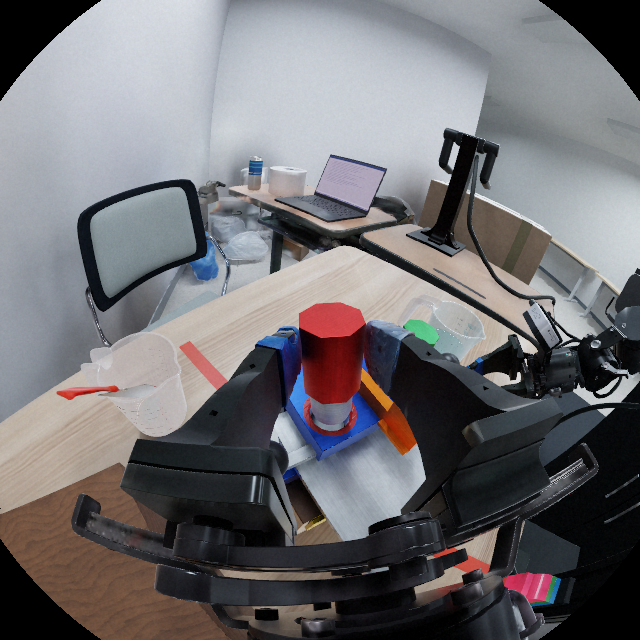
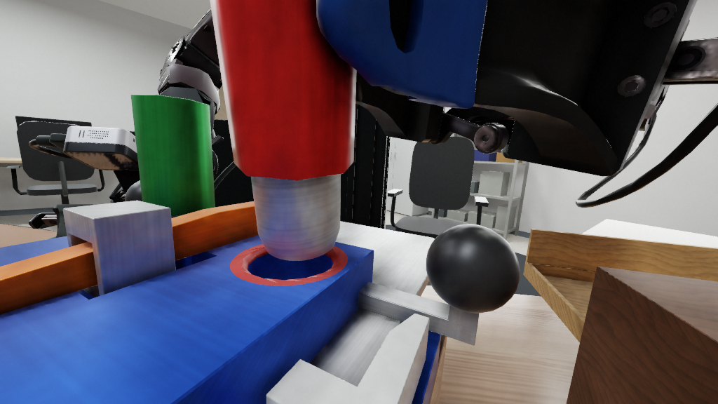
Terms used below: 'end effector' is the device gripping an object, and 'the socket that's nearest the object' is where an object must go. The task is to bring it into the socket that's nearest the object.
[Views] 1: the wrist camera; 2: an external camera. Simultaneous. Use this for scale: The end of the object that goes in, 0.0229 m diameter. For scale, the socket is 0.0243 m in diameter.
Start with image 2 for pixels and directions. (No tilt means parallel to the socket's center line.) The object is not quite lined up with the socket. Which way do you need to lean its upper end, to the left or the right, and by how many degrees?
To the right, 3°
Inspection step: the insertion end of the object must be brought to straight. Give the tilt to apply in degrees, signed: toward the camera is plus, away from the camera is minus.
12°
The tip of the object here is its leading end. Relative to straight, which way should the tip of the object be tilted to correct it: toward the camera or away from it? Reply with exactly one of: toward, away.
toward
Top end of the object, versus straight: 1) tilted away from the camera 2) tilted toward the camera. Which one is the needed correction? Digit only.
1
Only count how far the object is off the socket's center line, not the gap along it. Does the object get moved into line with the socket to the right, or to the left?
left
